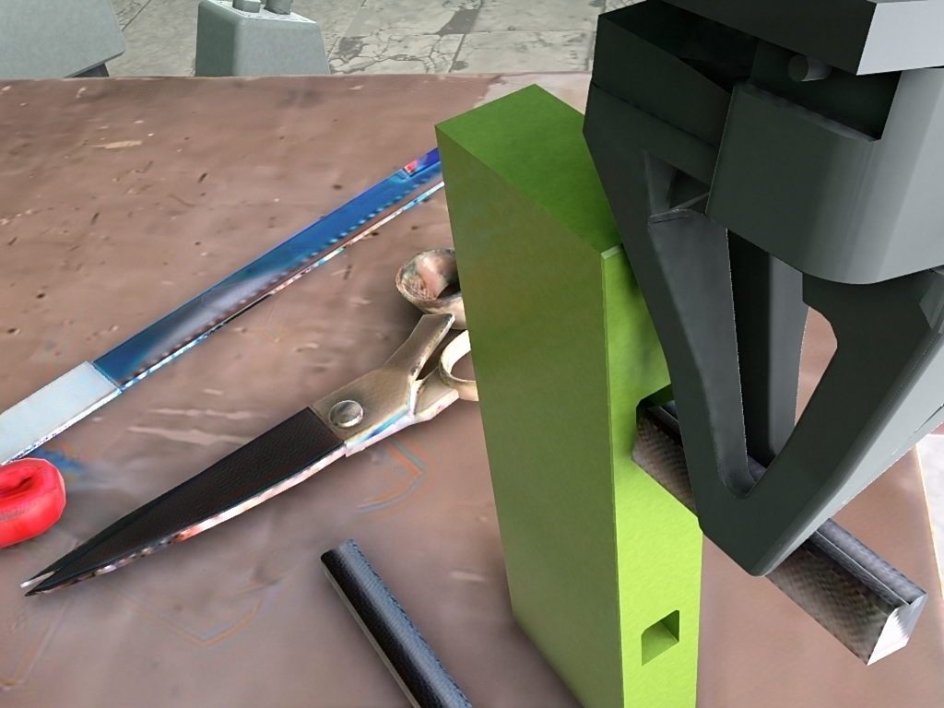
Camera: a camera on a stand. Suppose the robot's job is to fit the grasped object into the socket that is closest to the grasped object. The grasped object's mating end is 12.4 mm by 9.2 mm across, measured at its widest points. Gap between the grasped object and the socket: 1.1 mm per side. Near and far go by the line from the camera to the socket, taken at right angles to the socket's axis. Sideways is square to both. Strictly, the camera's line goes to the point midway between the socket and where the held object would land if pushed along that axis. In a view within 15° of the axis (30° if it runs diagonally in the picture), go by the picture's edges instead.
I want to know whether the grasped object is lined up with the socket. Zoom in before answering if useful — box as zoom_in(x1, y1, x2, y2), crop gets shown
zoom_in(570, 340, 730, 500)
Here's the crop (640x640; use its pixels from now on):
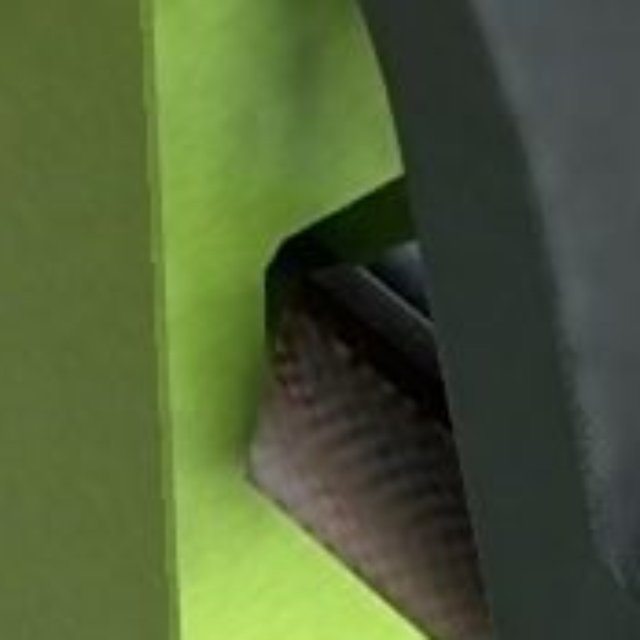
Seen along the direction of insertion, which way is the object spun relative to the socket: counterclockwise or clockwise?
It's spun clockwise.
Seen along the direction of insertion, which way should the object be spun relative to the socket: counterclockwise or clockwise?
It should be spun counterclockwise.
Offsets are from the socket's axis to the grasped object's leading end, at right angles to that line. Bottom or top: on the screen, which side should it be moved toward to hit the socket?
top
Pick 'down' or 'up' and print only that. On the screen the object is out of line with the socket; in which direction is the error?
down
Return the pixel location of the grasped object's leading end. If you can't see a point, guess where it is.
[342, 356]
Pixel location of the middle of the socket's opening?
[361, 306]
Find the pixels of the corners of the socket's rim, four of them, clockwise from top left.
[263, 250], [457, 143], [453, 359], [268, 465]
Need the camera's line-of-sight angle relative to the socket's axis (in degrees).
57.1 deg
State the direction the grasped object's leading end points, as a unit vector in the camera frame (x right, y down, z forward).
[-0.53, -0.50, 0.68]
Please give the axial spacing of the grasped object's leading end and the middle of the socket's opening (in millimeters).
1.2 mm
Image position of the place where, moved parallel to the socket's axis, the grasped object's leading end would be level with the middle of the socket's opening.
[326, 342]
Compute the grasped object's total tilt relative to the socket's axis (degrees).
1.6 deg
